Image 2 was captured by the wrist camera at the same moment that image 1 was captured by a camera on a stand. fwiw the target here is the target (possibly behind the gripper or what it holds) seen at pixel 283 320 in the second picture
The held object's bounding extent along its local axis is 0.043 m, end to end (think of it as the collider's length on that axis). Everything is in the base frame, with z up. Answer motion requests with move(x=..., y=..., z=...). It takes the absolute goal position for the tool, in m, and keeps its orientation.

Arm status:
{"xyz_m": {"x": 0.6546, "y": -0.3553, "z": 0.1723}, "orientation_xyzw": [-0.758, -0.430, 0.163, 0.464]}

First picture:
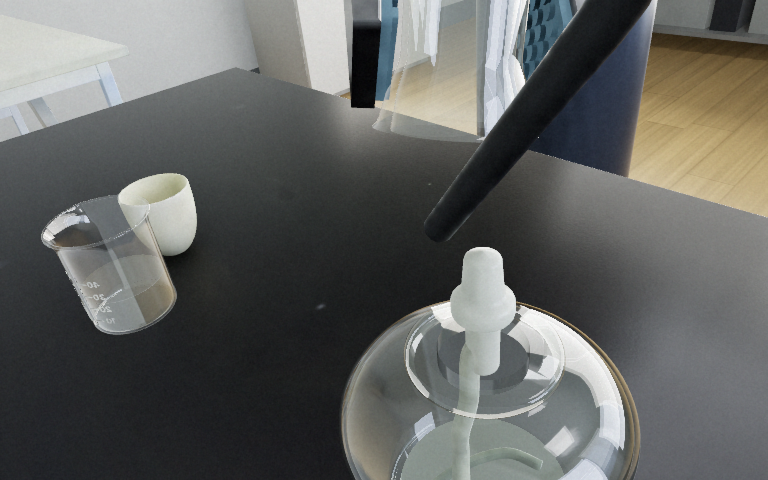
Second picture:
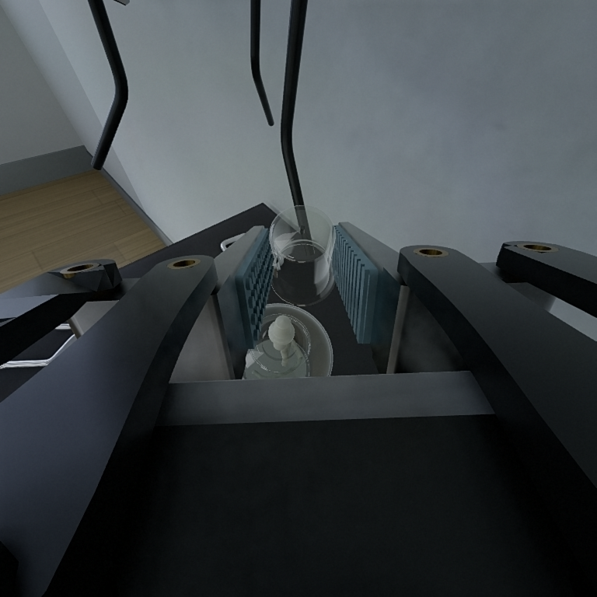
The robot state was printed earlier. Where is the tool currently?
{"x": 0.6546, "y": -0.3553, "z": 0.1723}
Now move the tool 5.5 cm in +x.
move(x=0.7096, y=-0.3553, z=0.1723)
